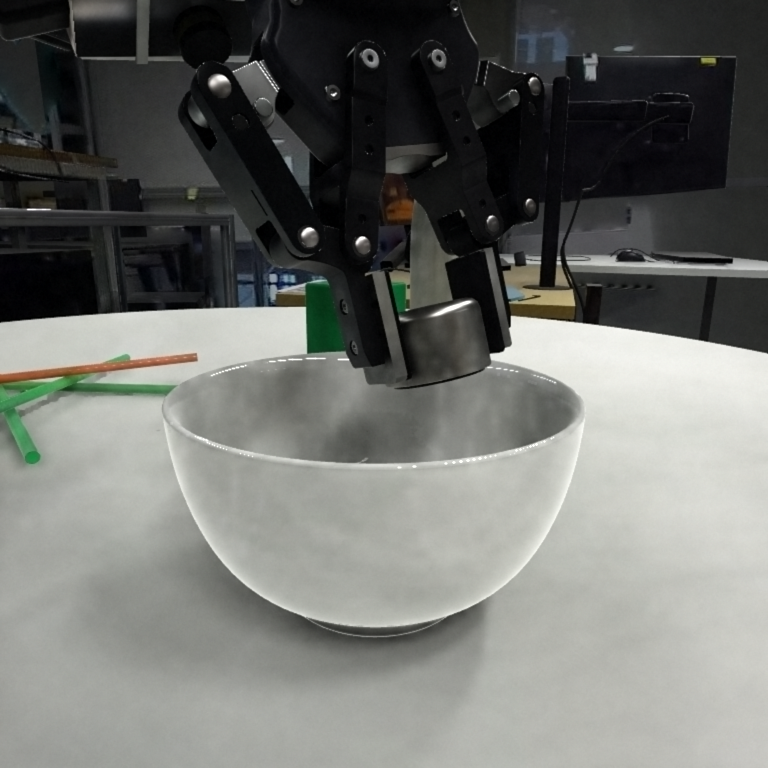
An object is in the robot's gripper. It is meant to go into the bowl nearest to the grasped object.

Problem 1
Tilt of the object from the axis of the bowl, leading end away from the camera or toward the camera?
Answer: Toward

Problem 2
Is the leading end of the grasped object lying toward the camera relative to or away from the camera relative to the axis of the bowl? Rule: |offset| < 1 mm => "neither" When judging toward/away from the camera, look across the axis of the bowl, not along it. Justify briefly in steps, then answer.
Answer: Leading end at [439, 378], bowl at [374, 391]
Gap along the axis ≈ 7.2 mm
Pushed straight in, it lands at [438, 397]
Its miss has a component of 4.9 px toward the camera
Scale that way ≈ 0.72 px/mm
Offset = 4.9 / 0.72 = 6.8 mm
Answer: Toward

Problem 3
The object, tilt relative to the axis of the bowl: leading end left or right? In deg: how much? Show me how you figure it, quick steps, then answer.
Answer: Leading end at [439, 378]
20 mm back along its center line: [427, 324]
If it were straight, that would be at [440, 323]
The difference has a component of 13.0 px left
At about 2.79 px/mm, that's 13.0 / 2.79 = 4.7 mm
Its tail end leans asin(4.7 / 20) = 14° that way, so its leading end points right
Answer: Right, 14°

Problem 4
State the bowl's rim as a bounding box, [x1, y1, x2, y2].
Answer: [172, 351, 575, 465]

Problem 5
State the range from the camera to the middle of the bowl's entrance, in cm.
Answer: 23.1 cm

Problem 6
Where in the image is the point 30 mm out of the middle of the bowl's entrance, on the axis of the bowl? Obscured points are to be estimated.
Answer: [374, 312]

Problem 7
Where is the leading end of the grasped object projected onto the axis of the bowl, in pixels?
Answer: [374, 372]
